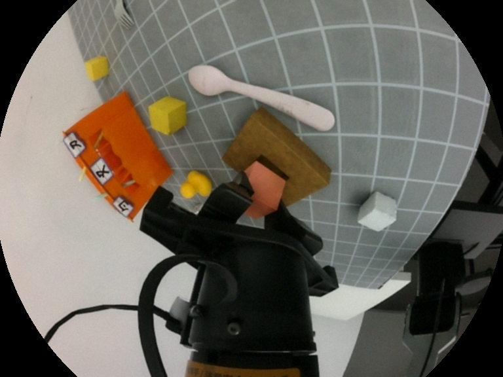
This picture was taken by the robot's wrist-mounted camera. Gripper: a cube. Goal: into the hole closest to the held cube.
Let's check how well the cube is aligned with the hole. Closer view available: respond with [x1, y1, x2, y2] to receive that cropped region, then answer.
[190, 110, 310, 230]
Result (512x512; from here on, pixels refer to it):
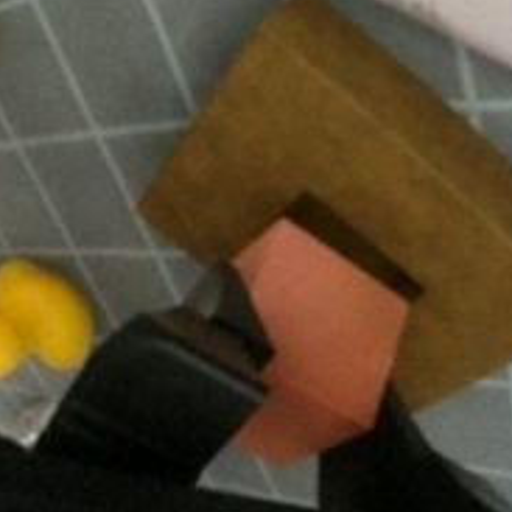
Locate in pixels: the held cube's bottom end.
(304, 291)
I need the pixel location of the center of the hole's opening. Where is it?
(325, 276)
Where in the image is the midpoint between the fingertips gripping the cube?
(284, 334)
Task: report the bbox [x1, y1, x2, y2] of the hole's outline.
[232, 187, 428, 351]
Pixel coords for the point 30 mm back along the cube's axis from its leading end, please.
(268, 398)
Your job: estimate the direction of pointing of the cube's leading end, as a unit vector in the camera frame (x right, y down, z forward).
[0.29, -0.79, 0.54]
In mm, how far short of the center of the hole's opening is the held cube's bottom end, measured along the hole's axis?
13 mm
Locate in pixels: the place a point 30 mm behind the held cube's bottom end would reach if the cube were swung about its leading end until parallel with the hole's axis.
(250, 384)
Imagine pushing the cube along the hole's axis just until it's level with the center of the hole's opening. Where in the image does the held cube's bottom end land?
(324, 257)
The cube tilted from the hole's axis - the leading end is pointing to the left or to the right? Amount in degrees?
left, 9.5°
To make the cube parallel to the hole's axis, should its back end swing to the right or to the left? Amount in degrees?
left, 9.5°
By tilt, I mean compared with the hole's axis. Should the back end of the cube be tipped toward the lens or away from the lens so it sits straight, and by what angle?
Toward the lens, 3.5°
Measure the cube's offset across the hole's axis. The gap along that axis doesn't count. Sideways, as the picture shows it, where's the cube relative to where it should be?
Too far left
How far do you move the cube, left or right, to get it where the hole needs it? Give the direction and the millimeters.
3 mm right
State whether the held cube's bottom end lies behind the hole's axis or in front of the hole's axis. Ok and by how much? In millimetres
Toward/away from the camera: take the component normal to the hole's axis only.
in front, 6 mm
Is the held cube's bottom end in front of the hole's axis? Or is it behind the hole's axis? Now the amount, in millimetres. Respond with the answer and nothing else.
in front, 6 mm
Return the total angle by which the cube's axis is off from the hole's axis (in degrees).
10.1°
